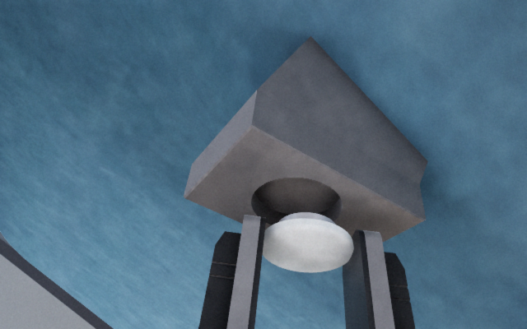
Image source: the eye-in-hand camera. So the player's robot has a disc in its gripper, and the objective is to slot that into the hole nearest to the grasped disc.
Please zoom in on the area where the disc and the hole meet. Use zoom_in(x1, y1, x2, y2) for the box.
zoom_in(190, 99, 420, 329)
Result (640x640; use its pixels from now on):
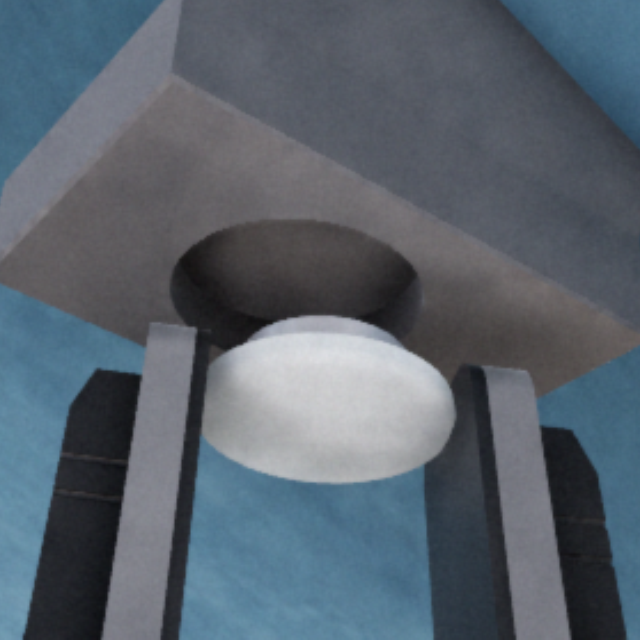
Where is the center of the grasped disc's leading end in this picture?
[324, 361]
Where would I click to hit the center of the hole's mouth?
[295, 298]
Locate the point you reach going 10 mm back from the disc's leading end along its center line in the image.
[322, 439]
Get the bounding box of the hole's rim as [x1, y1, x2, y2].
[170, 218, 423, 366]
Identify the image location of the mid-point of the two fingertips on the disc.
[322, 439]
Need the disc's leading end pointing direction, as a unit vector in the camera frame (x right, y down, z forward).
[0.09, -0.77, 0.63]
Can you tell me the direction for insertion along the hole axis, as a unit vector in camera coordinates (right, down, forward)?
[0.09, -0.75, 0.65]
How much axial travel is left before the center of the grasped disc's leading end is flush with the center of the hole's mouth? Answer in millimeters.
9.7 mm
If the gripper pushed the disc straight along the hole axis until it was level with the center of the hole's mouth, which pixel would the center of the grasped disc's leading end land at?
[326, 293]
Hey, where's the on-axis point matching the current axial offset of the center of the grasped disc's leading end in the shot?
[291, 366]
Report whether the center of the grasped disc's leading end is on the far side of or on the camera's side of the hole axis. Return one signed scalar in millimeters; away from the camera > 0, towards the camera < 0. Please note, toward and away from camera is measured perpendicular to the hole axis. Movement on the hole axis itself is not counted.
-1.4
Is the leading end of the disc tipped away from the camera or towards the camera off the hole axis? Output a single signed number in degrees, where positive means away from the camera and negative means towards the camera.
-1
